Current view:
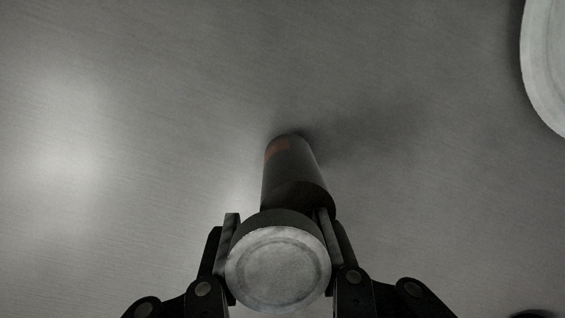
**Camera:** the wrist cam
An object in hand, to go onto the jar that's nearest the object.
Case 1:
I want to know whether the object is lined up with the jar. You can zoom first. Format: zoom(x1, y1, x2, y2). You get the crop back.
zoom(160, 118, 360, 318)
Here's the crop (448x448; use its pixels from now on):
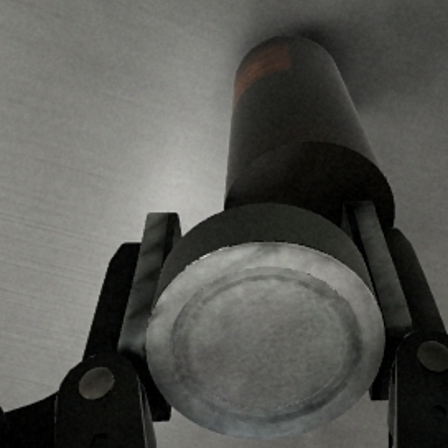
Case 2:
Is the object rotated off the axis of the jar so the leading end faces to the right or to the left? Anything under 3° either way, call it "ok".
ok
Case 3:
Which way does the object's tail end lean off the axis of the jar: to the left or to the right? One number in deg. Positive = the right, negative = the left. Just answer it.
0
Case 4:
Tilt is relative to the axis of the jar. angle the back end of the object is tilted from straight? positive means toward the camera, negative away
+3°
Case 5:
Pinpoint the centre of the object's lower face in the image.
(264,298)
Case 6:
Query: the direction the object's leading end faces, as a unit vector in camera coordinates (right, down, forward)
[-0.04, -0.31, 0.95]
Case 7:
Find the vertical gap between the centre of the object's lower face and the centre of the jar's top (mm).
25.2 mm
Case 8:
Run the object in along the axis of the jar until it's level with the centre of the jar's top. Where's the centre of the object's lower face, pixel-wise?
(262,220)
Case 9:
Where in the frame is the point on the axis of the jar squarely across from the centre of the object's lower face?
(322,295)
